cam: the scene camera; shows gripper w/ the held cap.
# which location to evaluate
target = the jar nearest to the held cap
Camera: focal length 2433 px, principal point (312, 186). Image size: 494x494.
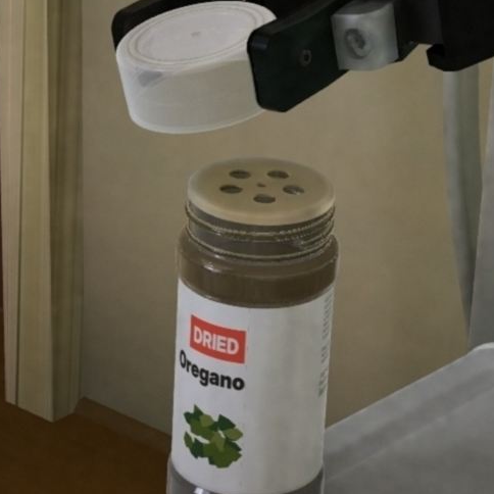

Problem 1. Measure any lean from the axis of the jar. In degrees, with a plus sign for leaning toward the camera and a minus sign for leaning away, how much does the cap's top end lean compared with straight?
+3°
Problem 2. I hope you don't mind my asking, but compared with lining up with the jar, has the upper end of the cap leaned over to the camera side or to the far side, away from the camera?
Camera side
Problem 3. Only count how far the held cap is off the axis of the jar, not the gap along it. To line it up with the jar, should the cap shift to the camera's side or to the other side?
the camera's side
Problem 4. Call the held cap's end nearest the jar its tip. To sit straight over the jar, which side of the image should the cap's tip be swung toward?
Left
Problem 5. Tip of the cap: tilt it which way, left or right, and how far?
14° to the left
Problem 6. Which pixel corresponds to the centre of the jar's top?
(261, 184)
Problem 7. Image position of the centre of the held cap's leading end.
(209, 95)
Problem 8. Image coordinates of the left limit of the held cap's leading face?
(129, 109)
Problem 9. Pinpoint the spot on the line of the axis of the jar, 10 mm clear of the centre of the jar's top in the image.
(263, 150)
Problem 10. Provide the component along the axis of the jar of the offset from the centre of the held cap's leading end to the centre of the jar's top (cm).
2.23 cm
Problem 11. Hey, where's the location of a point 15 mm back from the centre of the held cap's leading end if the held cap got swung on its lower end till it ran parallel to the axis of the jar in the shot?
(211, 42)
